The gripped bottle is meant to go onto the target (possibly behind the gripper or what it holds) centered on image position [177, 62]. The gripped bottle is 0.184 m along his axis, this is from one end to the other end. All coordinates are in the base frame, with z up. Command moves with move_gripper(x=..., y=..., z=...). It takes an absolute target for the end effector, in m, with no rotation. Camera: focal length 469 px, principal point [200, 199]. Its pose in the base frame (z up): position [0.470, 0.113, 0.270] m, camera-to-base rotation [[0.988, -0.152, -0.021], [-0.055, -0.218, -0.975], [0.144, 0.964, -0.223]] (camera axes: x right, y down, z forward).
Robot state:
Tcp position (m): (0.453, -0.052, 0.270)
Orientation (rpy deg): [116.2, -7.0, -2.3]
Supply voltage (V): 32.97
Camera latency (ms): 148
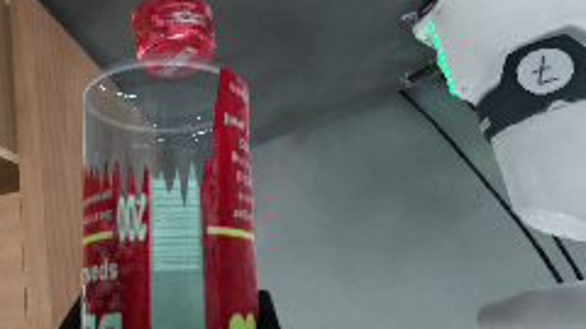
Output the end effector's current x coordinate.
0.453
